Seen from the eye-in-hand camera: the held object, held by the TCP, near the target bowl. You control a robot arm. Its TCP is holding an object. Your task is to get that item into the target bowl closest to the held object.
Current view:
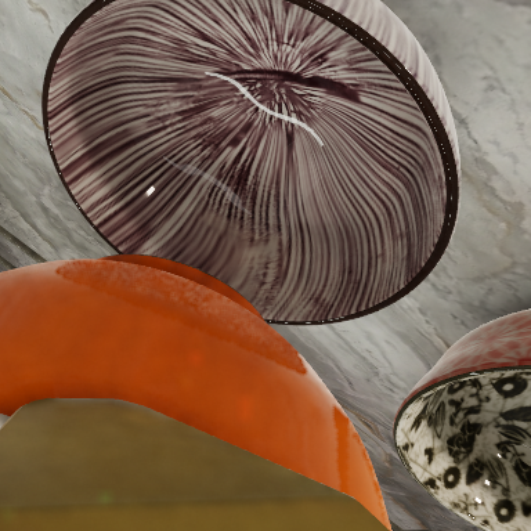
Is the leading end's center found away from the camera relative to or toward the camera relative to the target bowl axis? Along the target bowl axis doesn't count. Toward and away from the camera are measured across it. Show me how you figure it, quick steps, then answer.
Leading end at [167, 322], target bowl at [217, 185]
Gap along the axis ≈ 41.2 mm
Pushed straight in, it lands at [231, 213]
Its miss has a component of 17.5 px away from the camera
Scale that way ≈ 2.51 px/mm
Offset = 17.5 / 2.51 = 7.0 mm
Answer: Away
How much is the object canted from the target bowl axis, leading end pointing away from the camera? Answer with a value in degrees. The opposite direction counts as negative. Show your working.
If it were straight, the object would be seen about 59° from end-on
It's seen about 58° from end-on
Its tail end leans 59 - 58 = 1° toward the camera, so its leading end points away from the camera
Answer: 1
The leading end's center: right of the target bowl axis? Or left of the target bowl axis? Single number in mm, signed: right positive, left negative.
7.3
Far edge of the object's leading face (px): [140, 364]
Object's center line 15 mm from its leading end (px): [147, 373]
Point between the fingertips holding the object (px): [79, 418]
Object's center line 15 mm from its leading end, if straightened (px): [139, 370]
